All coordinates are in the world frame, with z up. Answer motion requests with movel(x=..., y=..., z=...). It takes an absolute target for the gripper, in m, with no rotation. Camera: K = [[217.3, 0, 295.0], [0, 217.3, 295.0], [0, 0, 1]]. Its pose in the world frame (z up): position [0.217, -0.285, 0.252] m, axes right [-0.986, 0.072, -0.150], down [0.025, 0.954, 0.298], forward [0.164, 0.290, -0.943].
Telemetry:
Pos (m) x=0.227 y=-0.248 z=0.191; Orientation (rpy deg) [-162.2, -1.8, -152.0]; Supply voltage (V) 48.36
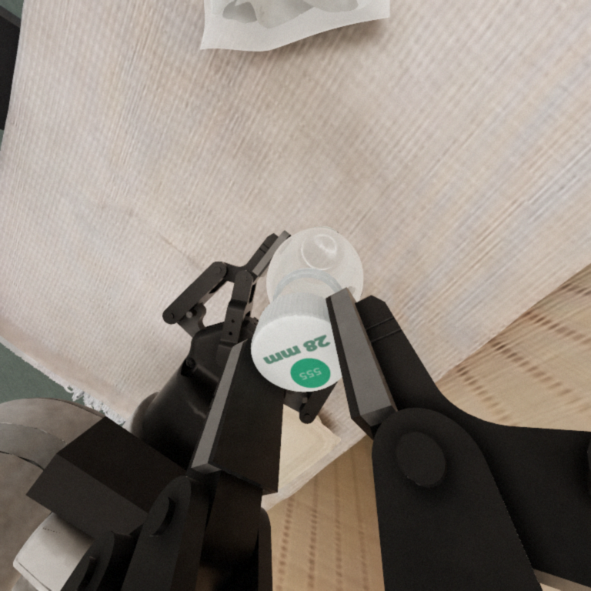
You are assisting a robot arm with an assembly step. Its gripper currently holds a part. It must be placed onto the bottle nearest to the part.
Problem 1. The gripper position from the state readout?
x=0.227 y=-0.248 z=0.191
